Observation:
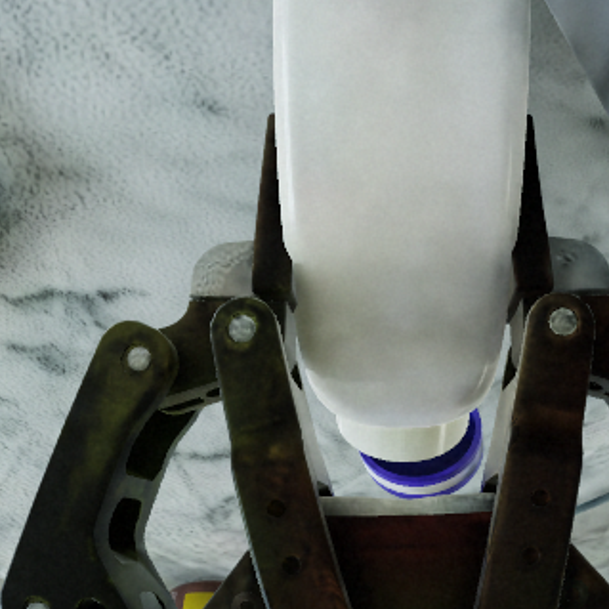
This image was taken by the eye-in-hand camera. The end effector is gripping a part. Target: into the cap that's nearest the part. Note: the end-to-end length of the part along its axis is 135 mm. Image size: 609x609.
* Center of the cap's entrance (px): [417, 428]
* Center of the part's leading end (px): [402, 414]
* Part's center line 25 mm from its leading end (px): [401, 340]
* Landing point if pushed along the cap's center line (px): [420, 472]
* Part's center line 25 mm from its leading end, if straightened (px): [384, 355]

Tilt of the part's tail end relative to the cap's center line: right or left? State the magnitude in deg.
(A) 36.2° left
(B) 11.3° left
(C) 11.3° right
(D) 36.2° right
C

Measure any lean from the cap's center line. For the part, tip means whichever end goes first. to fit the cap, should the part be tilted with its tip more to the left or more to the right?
right

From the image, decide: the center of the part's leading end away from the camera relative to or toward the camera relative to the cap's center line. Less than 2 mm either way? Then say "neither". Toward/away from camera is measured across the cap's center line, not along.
Toward

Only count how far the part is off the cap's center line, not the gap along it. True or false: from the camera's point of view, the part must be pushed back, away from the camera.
True

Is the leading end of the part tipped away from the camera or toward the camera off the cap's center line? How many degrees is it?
9.5° toward

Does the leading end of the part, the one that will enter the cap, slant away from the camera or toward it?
toward
